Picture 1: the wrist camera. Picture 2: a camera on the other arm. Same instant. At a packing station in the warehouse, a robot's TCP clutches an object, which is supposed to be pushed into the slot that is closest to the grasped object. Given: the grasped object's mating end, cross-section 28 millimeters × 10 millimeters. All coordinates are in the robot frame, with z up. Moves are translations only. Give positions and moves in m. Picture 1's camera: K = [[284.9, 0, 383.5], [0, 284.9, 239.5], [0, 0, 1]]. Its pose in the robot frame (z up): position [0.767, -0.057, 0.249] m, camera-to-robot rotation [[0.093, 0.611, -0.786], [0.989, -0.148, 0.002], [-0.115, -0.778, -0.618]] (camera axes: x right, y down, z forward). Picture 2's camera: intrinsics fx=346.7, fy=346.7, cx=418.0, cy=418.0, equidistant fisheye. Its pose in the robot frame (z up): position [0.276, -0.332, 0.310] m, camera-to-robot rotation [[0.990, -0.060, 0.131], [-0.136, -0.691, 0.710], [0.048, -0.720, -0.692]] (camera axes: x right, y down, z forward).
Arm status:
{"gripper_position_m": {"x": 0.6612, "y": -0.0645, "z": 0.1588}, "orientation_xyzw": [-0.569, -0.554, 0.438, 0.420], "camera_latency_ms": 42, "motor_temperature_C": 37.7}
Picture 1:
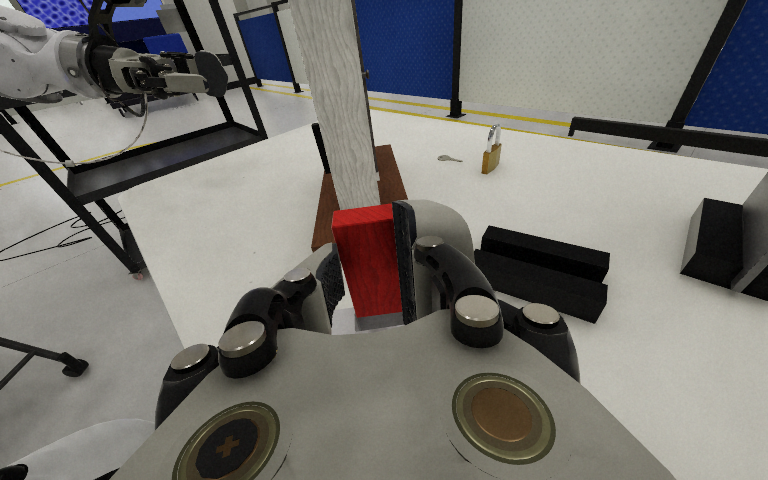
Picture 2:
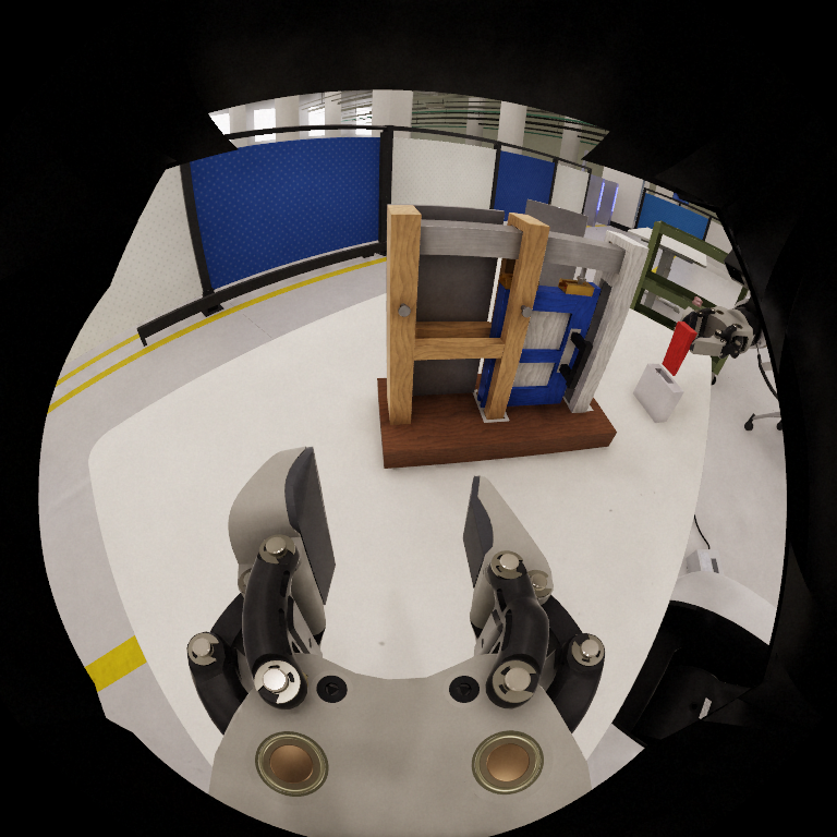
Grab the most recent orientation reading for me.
[-0.569, -0.554, 0.438, 0.420]

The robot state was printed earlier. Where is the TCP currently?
{"x": 0.6612, "y": -0.0645, "z": 0.1588}
